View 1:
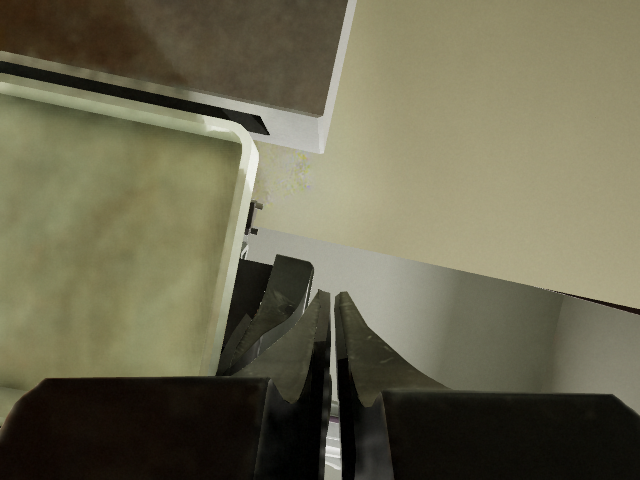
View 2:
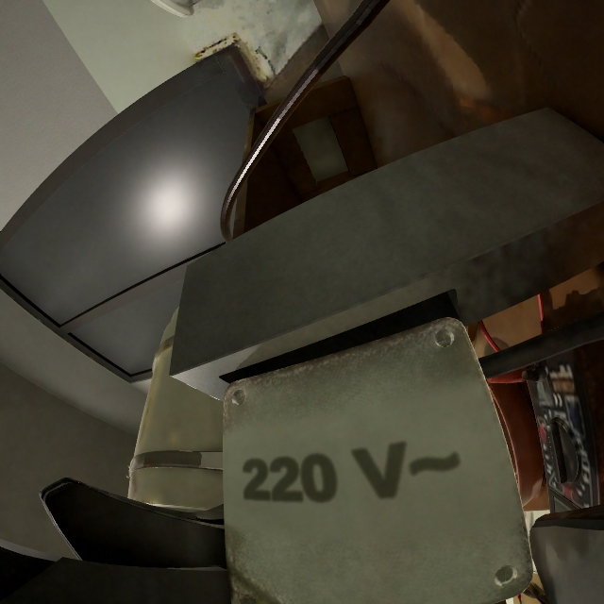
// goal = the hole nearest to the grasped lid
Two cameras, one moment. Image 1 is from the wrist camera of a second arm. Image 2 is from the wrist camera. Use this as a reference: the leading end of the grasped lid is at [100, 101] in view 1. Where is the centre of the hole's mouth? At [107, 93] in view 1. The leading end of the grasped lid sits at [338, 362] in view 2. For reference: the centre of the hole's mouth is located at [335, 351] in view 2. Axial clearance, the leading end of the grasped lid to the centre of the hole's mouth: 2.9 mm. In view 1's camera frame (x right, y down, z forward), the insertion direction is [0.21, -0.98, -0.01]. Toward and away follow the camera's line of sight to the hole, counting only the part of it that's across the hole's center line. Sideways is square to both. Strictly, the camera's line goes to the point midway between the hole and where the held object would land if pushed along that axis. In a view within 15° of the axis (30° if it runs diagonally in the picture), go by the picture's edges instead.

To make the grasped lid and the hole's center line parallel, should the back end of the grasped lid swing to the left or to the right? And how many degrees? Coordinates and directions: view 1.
left, 1°
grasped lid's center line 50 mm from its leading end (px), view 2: [363, 521]
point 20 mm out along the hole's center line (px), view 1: [90, 170]
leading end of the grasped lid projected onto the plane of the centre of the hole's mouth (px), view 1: [102, 89]
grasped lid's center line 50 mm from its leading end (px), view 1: [62, 298]
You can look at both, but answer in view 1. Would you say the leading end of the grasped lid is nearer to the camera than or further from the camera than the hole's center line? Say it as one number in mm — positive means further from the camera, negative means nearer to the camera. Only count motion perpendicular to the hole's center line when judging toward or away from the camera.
-2
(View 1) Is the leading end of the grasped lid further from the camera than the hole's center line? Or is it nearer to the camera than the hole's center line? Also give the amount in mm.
nearer, 2 mm
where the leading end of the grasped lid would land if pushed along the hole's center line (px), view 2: [337, 354]
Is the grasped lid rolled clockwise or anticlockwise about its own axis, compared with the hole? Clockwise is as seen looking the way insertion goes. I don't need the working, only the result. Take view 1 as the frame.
clockwise
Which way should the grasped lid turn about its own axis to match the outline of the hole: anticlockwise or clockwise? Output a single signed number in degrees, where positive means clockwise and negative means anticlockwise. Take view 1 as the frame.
-3
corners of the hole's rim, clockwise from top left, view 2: [216, 376], [455, 287], [459, 318], [246, 392]
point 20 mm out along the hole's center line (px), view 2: [345, 409]
